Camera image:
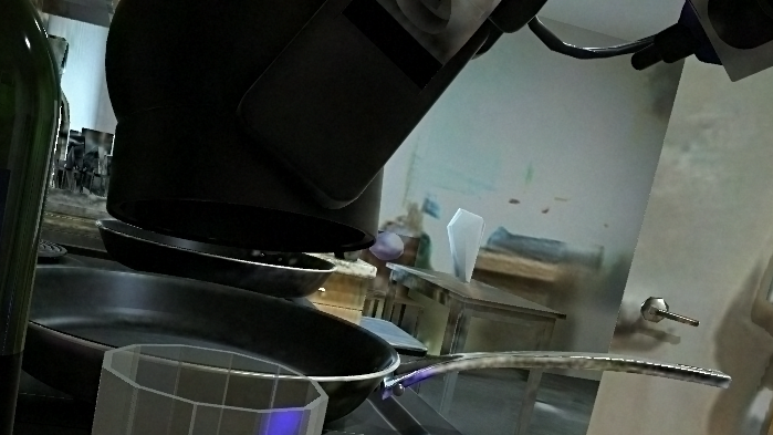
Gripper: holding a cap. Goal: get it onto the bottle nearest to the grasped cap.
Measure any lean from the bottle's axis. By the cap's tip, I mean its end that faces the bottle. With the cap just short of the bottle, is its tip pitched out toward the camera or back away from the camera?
Out toward the camera

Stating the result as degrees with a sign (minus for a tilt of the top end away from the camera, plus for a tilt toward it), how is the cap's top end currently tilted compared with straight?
-13°

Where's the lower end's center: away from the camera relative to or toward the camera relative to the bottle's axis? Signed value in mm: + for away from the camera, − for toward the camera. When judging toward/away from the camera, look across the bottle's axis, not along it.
-0.3

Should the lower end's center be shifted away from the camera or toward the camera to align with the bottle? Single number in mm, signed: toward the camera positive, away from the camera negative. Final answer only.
-0.3

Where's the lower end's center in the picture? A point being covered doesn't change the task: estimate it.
[243, 230]

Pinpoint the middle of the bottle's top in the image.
[216, 374]

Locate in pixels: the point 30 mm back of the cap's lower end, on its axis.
[261, 64]

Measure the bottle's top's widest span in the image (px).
227 px

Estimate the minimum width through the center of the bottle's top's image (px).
58 px

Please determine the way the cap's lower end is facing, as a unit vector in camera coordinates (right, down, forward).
[-0.10, 0.99, -0.06]

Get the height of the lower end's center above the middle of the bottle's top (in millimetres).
26.6 mm

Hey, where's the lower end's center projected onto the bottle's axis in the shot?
[243, 230]

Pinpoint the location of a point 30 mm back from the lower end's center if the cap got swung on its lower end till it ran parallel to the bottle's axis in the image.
[275, 56]

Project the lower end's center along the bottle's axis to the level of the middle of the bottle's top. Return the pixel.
[217, 374]
